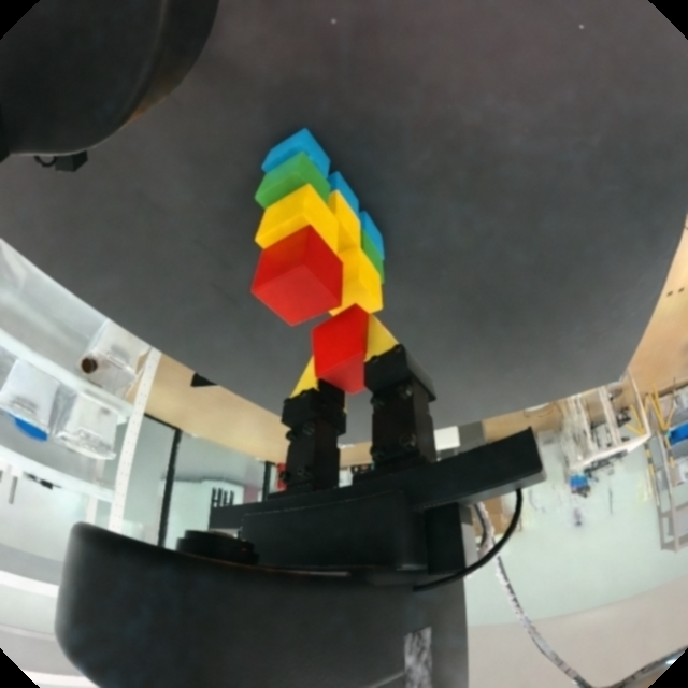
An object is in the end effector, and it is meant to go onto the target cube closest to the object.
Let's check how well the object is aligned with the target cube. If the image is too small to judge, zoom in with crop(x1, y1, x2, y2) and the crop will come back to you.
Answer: crop(280, 220, 460, 400)
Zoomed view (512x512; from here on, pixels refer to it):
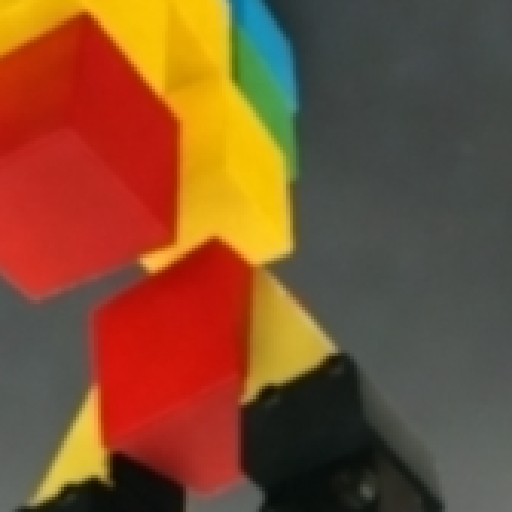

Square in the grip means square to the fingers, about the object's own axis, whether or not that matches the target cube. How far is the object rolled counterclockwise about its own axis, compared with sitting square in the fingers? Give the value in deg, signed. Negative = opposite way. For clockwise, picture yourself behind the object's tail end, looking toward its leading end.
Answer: 0

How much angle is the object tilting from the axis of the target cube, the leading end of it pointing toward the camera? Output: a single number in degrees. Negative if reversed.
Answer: -1

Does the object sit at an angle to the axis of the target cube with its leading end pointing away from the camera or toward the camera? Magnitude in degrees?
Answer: Away, 1°

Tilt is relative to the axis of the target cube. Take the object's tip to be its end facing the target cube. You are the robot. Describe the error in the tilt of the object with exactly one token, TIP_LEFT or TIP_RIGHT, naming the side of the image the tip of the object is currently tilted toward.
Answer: TIP_LEFT

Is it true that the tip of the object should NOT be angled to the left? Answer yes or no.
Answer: yes

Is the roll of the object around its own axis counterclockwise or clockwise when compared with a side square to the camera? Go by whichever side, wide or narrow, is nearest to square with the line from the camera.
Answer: Counterclockwise

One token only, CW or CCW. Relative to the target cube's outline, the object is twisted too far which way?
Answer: CCW

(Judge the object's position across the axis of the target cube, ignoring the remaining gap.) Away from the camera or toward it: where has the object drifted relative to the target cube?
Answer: Toward it

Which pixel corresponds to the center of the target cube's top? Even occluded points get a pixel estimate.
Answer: [197, 236]

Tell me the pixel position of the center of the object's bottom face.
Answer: [200, 307]

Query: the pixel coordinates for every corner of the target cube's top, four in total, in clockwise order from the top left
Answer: [96, 218], [226, 165], [294, 254], [172, 296]

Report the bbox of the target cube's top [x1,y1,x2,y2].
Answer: [96, 165, 294, 296]

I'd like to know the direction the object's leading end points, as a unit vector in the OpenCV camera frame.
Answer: [-0.10, -0.82, 0.57]

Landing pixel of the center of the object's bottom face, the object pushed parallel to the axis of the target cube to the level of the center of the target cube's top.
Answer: [201, 222]

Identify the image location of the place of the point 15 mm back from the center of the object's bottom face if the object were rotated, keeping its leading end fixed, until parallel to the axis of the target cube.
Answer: [199, 374]
